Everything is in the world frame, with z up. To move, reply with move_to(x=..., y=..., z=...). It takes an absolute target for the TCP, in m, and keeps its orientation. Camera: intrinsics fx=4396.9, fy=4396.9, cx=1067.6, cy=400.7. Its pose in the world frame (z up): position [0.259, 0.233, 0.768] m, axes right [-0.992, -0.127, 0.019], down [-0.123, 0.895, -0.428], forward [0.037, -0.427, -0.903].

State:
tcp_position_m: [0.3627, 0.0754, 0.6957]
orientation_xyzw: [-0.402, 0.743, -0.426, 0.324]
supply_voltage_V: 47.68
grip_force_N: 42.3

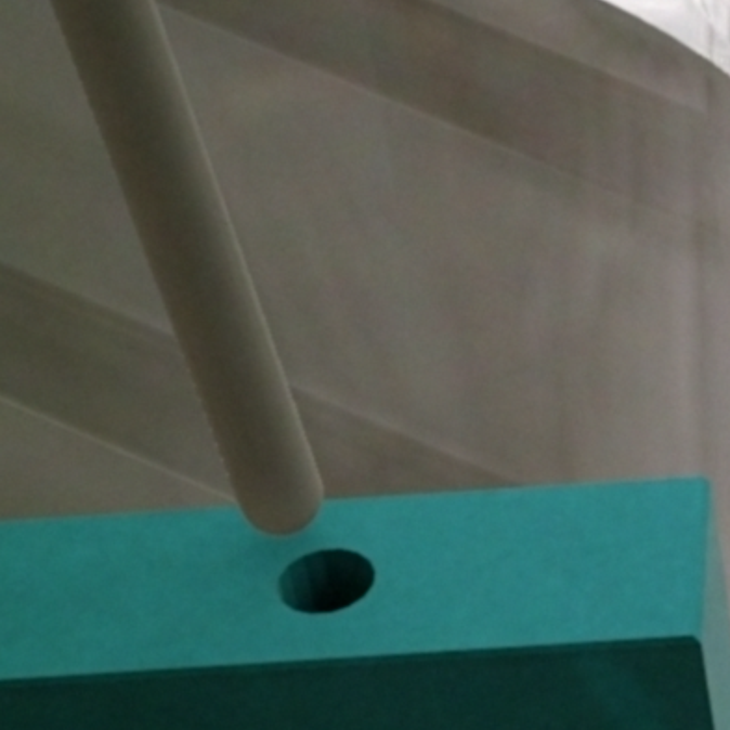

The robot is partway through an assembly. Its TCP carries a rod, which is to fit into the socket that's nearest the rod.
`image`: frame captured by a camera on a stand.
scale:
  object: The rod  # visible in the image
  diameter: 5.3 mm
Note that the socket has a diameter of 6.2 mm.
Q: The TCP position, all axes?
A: [0.3627, 0.0754, 0.6957]
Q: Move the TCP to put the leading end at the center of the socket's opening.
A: move_to(x=0.3593, y=0.0797, z=0.6968)
